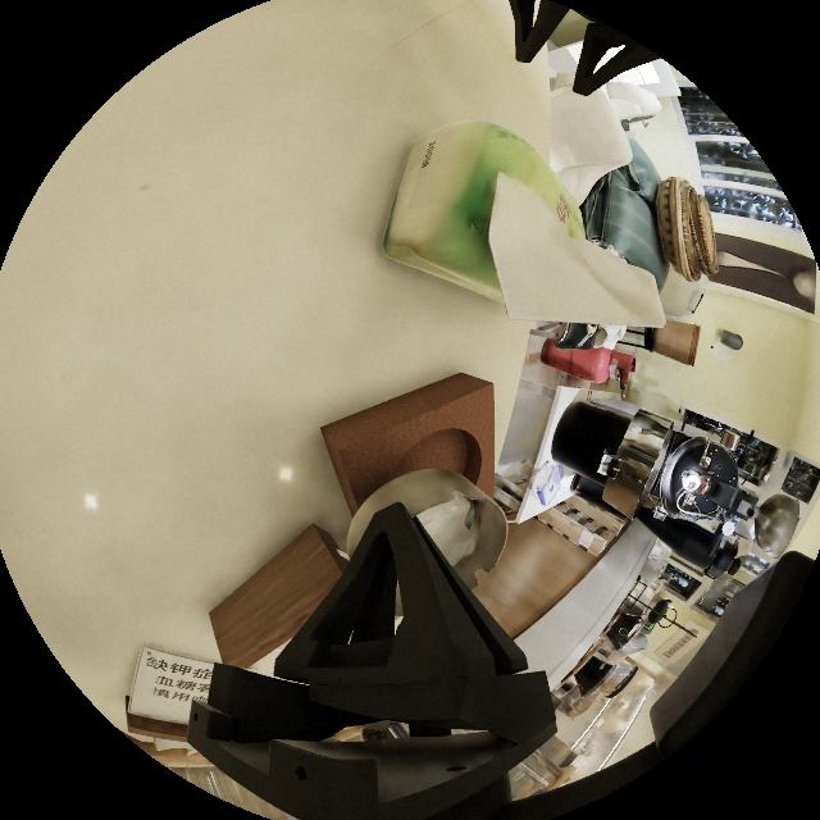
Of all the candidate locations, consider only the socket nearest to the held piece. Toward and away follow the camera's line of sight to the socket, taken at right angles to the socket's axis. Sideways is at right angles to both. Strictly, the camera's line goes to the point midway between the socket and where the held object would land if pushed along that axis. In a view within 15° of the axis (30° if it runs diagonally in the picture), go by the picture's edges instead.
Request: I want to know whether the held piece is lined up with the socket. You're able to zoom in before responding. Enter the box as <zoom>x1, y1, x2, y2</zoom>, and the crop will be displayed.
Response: <zoom>160, 300, 530, 670</zoom>
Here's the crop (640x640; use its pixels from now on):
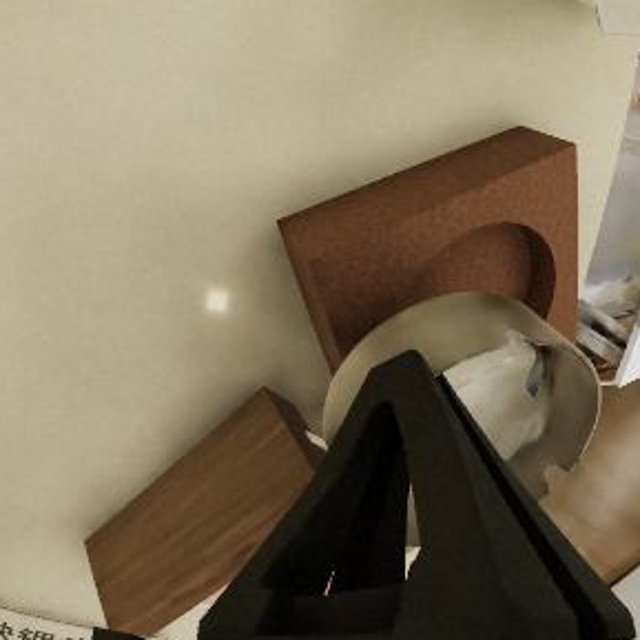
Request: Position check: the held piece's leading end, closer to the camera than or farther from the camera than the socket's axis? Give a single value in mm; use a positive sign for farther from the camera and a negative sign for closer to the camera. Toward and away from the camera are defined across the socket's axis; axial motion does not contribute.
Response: -18.7
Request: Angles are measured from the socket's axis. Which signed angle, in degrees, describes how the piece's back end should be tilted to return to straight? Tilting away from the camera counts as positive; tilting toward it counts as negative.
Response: +8°
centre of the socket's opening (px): [479, 320]
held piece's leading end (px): [443, 399]
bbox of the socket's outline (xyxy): [385, 222, 555, 403]
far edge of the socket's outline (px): [518, 362]
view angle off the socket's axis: 50°
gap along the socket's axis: 28.0 mm
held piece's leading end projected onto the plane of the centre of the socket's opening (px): [401, 354]
